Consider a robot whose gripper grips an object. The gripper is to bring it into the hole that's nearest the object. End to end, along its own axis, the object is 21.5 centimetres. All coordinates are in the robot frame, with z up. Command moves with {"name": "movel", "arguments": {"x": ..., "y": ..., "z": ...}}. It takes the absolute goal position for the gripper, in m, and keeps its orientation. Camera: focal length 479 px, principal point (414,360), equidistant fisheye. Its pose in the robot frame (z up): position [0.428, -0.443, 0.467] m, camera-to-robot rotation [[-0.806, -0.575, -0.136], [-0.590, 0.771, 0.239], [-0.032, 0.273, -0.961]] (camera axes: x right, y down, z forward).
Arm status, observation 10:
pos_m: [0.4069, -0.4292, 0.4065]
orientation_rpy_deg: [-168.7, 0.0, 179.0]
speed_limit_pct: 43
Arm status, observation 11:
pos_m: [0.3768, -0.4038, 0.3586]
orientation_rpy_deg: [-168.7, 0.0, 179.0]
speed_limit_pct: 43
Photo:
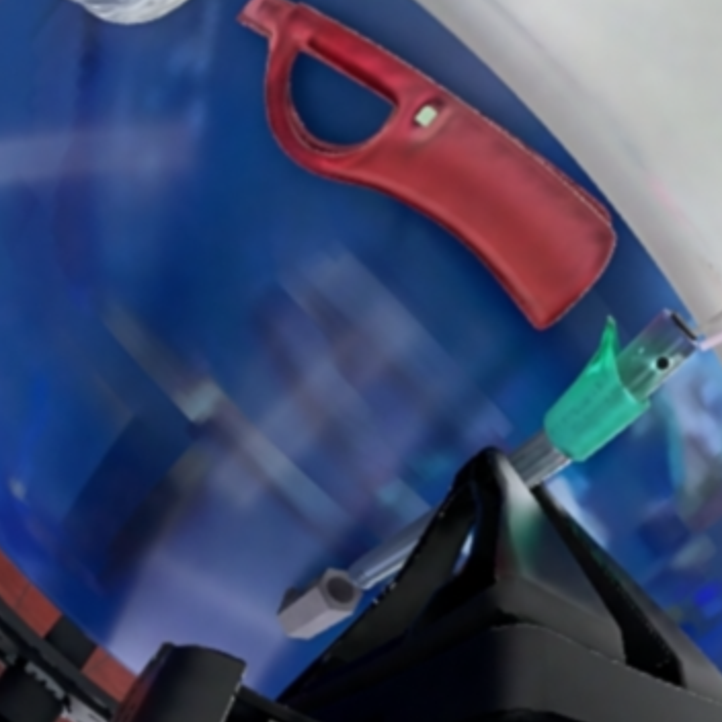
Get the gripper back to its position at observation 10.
{"name": "movel", "arguments": {"x": 0.4069, "y": -0.4292, "z": 0.4065}}
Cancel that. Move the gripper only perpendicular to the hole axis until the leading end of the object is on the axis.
{"name": "movel", "arguments": {"x": 0.3748, "y": -0.4050, "z": 0.3547}}
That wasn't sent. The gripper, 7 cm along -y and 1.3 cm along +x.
{"name": "movel", "arguments": {"x": 0.3898, "y": -0.4738, "z": 0.3586}}
